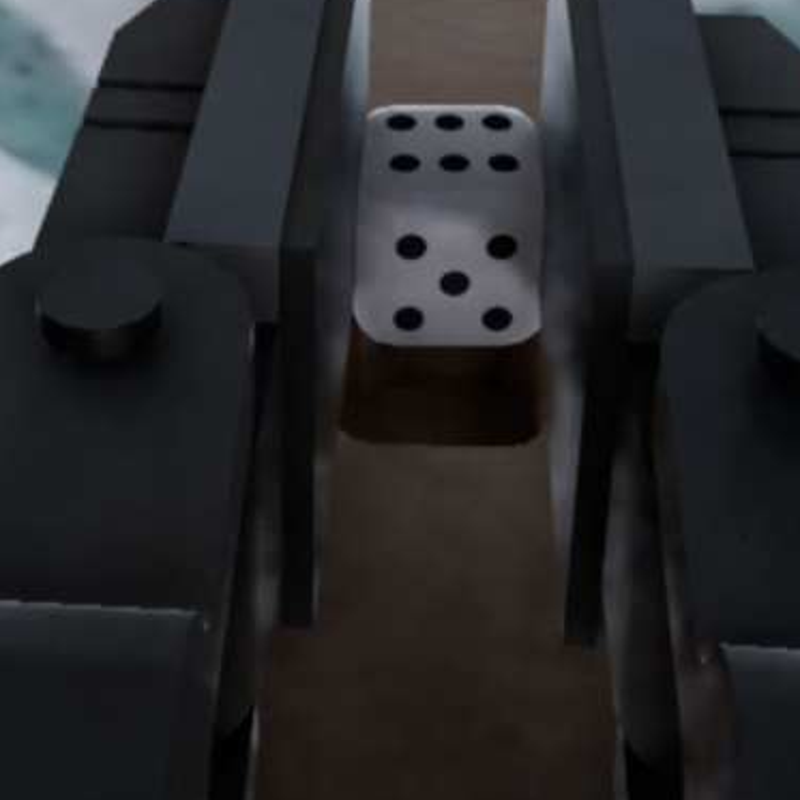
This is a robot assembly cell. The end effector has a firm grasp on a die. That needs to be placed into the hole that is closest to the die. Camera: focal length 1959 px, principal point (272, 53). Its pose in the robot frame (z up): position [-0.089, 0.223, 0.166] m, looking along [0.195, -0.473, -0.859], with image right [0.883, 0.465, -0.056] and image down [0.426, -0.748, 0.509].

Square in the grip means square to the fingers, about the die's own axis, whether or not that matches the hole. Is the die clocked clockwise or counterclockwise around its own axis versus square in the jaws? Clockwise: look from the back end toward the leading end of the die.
counterclockwise
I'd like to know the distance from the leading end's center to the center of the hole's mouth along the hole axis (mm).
10.0 mm
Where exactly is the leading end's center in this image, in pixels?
(444, 302)
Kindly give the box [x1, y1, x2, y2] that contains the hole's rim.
[330, 307, 549, 448]
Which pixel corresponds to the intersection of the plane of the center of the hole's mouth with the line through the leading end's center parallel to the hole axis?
(441, 422)
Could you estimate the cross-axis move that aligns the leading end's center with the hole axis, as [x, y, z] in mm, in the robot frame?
[-0.1, -0.1, -4.9]
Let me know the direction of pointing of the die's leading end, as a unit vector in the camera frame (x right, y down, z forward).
[0.01, 0.86, 0.51]
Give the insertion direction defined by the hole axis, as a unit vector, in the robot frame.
[0.49, -0.87, 0.00]
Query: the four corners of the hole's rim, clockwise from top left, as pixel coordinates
(339, 307), (539, 312), (549, 448), (330, 442)
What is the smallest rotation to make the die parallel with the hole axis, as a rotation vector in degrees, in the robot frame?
[0, 0, 1]
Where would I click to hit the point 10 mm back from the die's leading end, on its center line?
(450, 172)
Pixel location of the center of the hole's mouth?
(439, 374)
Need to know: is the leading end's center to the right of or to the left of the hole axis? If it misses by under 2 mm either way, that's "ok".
ok
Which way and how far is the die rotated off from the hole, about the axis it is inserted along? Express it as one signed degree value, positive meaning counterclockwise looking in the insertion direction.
+4°
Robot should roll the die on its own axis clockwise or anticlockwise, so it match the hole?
clockwise
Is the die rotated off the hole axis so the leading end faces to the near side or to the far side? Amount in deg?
0 degrees
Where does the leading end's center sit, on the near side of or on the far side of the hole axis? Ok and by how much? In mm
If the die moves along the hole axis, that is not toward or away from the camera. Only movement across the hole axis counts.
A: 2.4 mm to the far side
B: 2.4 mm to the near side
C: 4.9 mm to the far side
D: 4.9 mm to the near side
D
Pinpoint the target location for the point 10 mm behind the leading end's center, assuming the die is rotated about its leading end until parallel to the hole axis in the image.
(446, 172)
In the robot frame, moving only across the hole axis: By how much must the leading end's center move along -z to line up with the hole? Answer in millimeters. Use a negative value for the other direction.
4.9
